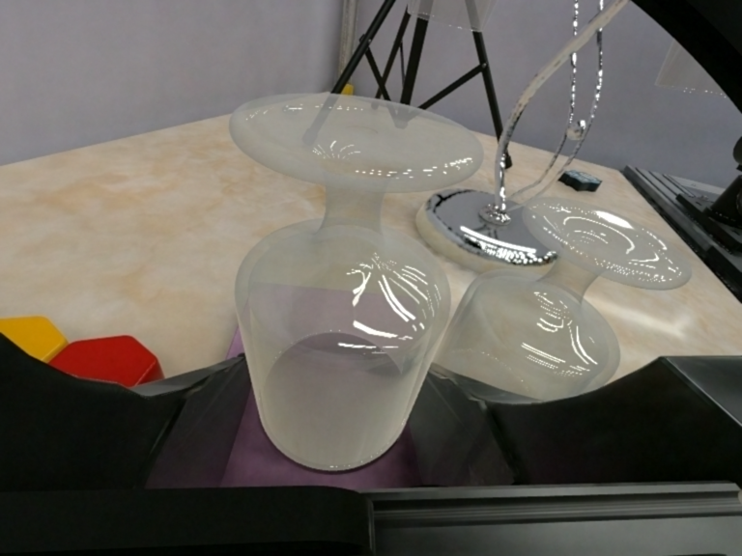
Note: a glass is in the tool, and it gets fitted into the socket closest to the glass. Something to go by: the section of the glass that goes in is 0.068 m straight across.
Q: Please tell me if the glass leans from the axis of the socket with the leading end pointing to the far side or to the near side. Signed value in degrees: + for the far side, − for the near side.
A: 1.2

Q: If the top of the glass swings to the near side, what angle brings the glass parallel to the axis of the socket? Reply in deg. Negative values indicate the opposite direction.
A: -1.2

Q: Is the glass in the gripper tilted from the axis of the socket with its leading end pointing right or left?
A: right

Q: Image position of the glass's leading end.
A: (336, 388)

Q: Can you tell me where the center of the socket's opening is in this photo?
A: (335, 390)

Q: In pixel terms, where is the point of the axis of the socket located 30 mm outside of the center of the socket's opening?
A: (343, 350)

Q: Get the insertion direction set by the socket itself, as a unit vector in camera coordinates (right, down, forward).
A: [-0.17, 0.76, 0.63]

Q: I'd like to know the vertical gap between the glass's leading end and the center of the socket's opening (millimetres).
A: 2.0 mm

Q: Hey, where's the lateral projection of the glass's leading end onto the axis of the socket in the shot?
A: (335, 388)

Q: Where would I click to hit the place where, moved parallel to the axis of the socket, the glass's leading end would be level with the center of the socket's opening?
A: (336, 390)

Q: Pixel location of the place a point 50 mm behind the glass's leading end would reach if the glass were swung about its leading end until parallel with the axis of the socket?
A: (351, 312)

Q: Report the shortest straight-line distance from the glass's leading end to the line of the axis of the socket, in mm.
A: 0.4 mm
